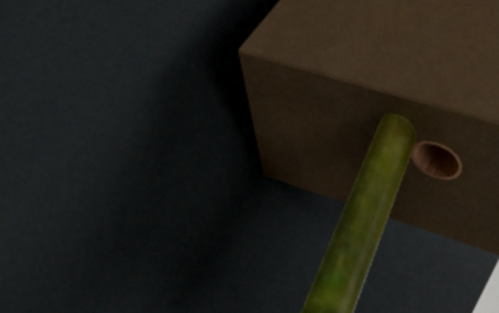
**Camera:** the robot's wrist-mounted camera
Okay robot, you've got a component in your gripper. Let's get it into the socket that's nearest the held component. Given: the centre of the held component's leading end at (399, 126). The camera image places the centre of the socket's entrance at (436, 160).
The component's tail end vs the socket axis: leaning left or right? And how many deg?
Right, 5 degrees
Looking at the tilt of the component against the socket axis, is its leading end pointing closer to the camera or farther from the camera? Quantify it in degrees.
Farther, 3 degrees
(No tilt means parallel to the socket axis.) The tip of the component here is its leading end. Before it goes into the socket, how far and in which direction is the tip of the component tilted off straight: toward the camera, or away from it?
3° away from the camera
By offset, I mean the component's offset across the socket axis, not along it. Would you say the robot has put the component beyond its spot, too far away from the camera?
No
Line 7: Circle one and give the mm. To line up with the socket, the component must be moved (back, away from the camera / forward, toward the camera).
Back, away from the camera, 4.1 mm
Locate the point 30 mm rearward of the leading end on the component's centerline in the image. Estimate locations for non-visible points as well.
(343, 255)
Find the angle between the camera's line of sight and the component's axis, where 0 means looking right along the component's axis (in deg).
47 degrees
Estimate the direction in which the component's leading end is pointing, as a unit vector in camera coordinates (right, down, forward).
[0.36, -0.69, 0.63]
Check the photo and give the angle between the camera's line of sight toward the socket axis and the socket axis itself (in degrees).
51 degrees
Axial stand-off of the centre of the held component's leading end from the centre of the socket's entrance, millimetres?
0.5 mm
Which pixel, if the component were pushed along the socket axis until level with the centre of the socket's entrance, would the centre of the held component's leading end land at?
(401, 125)
